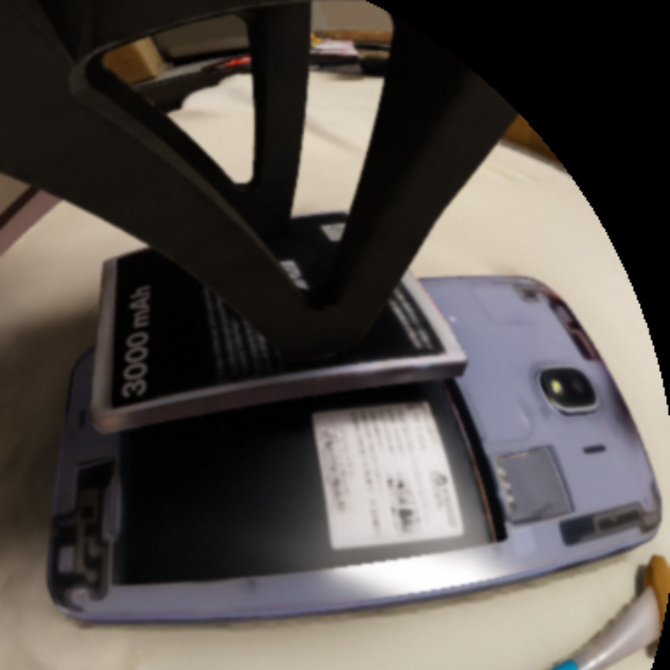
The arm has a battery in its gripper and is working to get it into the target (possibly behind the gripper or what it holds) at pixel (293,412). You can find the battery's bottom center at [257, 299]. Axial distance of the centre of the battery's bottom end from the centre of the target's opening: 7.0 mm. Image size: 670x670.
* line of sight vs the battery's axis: 51°
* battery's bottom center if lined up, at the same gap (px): [290, 392]

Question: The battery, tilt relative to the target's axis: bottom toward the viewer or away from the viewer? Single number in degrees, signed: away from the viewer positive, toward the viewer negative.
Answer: 0

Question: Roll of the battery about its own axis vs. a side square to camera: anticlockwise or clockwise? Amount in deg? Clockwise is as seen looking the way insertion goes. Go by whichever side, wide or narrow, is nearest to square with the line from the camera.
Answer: anticlockwise, 6°

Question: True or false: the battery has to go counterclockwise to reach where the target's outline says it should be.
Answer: False.

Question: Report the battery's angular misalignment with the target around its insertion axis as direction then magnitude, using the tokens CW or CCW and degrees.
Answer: CCW 2

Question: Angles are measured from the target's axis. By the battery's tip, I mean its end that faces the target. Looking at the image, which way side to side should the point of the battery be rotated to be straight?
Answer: Right

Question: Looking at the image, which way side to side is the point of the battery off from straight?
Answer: Left

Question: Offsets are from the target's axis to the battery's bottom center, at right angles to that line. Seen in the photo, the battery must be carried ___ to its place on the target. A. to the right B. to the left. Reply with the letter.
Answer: A

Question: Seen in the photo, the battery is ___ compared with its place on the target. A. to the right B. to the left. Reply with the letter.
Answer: B

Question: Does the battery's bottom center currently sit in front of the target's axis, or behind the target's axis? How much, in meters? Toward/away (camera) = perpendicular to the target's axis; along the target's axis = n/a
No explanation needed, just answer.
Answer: behind, 0.0293 m
